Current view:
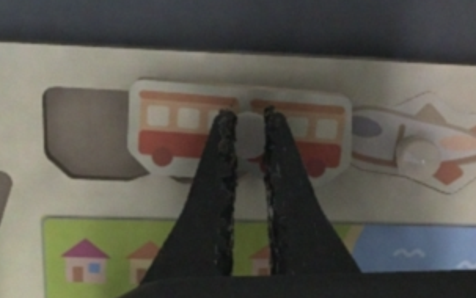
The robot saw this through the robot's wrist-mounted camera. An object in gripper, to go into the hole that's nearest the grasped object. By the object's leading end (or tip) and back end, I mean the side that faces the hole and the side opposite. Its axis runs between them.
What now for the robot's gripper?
Move the object 24 mm to the left and 8 mm away from the viewer. Then slide it straight in.
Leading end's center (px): [242, 131]
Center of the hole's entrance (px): [155, 138]
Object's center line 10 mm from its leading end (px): [242, 142]
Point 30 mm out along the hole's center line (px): [135, 183]
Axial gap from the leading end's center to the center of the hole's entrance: 2 mm
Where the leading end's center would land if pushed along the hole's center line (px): [242, 129]
